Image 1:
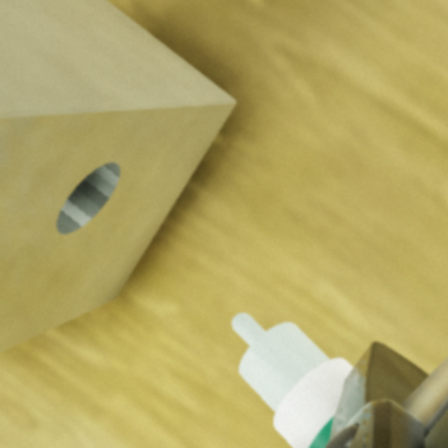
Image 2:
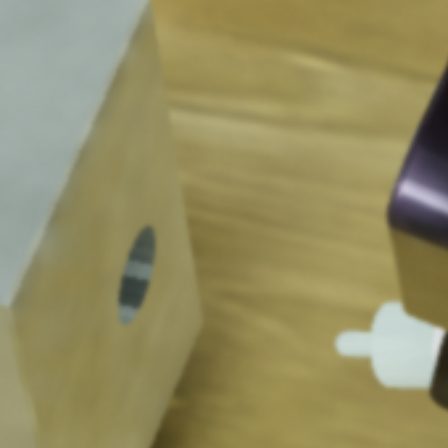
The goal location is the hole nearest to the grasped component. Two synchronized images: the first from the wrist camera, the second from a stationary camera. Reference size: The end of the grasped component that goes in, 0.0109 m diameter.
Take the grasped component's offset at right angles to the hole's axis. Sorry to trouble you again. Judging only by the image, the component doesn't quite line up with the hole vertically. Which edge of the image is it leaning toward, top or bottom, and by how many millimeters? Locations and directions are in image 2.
Bottom, 2.0 mm
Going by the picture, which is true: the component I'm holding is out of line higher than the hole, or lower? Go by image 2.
lower
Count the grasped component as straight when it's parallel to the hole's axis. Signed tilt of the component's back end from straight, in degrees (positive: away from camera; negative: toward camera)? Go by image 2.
-17°
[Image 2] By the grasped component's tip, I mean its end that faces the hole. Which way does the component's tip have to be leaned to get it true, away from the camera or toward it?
Toward
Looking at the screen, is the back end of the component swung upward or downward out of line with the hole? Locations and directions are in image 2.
upward
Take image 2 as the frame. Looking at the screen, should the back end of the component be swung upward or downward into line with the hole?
downward
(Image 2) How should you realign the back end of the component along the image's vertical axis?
Tilt it down
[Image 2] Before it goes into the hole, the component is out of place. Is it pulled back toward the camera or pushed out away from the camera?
Pushed out
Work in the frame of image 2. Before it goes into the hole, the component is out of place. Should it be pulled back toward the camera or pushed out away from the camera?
Pulled back
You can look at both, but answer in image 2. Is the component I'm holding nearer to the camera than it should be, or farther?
It's farther than it should be.
